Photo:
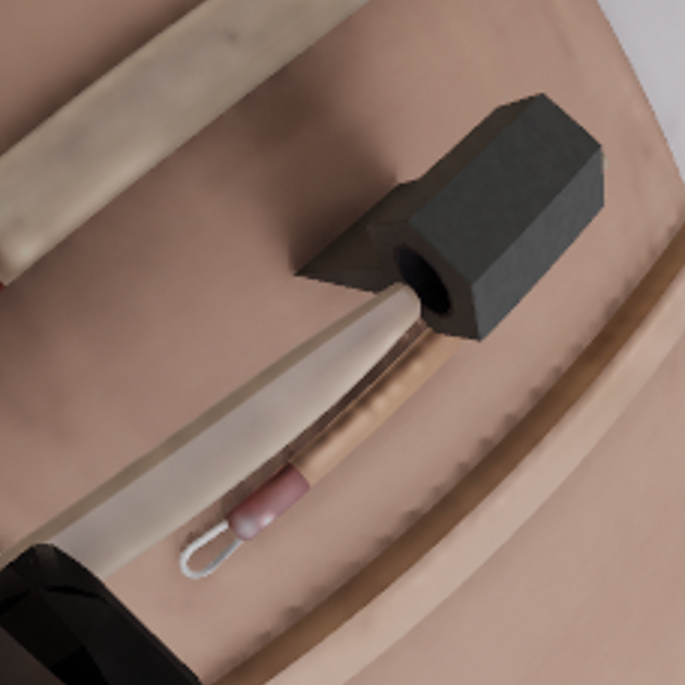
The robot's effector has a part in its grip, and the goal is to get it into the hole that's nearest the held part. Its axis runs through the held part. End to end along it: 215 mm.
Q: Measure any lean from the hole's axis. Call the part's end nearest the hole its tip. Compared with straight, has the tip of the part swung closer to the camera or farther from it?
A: closer

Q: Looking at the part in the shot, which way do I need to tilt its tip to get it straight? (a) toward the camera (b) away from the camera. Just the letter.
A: b

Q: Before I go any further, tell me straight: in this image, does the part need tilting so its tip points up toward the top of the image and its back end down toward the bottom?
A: Yes

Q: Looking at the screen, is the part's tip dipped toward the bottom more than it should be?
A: Yes

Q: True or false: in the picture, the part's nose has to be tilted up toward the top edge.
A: True
